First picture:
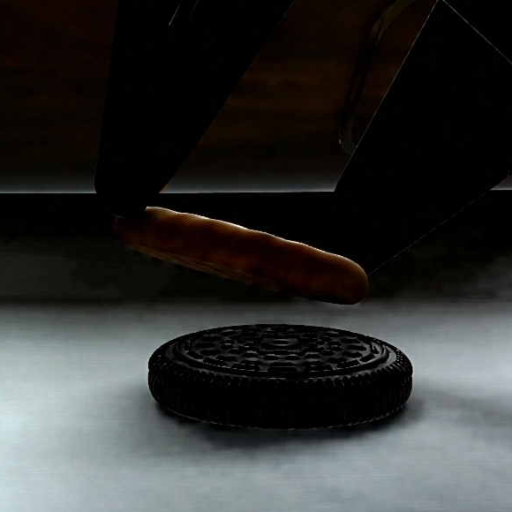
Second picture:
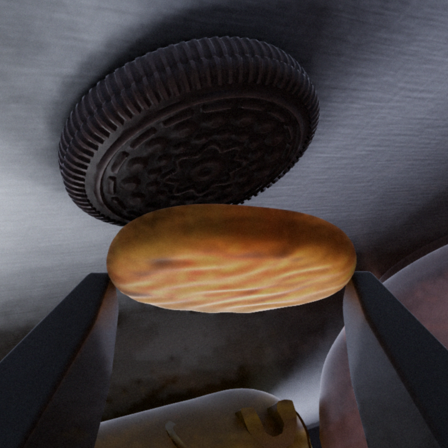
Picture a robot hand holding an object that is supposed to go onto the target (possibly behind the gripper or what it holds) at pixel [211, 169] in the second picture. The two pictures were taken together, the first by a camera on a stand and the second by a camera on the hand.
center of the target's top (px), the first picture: x=277, y=343
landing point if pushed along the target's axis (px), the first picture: x=236, y=328
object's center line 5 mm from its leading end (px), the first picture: x=244, y=246
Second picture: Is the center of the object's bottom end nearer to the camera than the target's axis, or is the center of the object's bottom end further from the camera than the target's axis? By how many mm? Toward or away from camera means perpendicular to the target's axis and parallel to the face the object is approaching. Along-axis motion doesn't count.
12.4 mm further
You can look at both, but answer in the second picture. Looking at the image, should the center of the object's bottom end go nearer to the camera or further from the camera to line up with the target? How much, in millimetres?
12.4 mm nearer
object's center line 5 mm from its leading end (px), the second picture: x=231, y=275
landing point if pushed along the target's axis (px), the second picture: x=214, y=205
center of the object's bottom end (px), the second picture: x=231, y=248
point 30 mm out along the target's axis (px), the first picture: x=280, y=165
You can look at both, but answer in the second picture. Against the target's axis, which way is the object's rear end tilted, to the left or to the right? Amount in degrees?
20° left
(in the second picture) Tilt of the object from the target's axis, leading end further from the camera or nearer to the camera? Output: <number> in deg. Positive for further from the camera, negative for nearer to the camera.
-1
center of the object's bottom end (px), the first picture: x=237, y=275
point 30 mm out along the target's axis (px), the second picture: x=279, y=333
